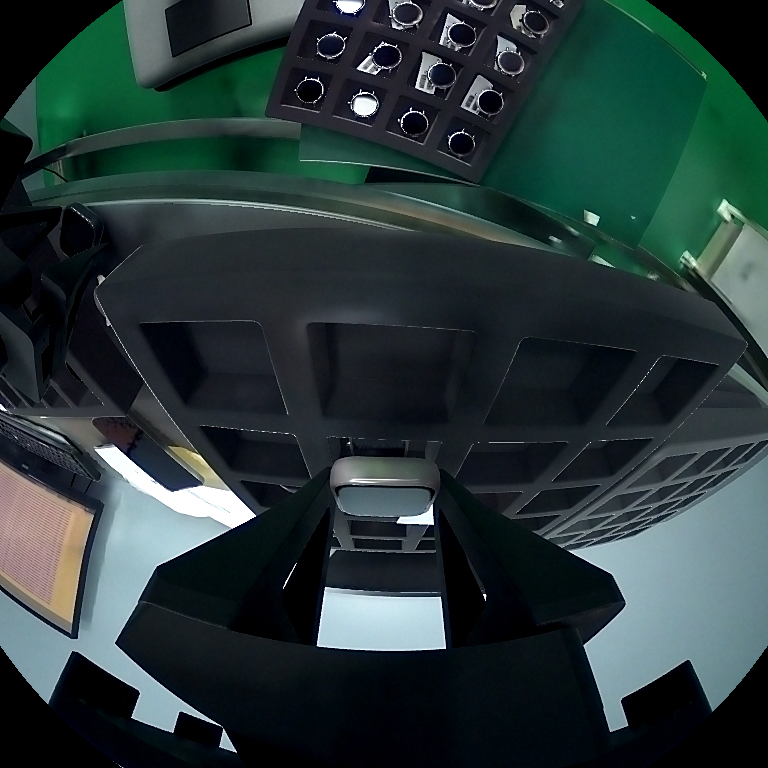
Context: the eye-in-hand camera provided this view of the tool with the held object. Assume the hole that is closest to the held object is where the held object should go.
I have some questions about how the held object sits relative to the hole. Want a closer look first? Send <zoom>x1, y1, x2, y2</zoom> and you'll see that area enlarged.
<zoom>220, 260, 520, 560</zoom>
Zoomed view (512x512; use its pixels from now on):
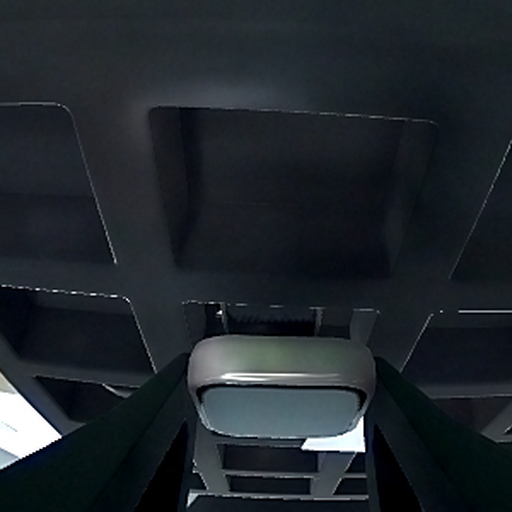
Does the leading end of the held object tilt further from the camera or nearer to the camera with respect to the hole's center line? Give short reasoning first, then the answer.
If it were straight, the held object would be seen about 66° from end-on
It's seen about 69° from end-on
Its back end leans 69 - 66 = 3° further from the camera, so its leading end points nearer to the camera
Answer: nearer
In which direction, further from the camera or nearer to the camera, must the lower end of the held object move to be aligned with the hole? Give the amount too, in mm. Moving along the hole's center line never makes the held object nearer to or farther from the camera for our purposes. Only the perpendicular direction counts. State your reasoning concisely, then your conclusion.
Leading end at (281, 367), hole at (288, 210)
Gap along the axis ≈ 33.4 mm
Pushed straight in, it lands at (285, 247)
Its miss has a component of 37.9 px further from the camera
Scale that way ≈ 2.57 px/mm
Offset = 37.9 / 2.57 = 14.7 mm
Answer: 14.7 mm nearer
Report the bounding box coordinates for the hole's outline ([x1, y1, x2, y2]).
[143, 106, 445, 283]
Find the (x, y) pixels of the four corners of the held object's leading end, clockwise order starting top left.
(196, 326), (369, 331), (345, 396), (215, 393)
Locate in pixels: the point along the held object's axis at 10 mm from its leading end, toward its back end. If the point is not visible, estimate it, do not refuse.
(280, 410)
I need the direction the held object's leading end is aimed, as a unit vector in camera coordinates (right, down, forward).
[0.02, -0.79, 0.61]
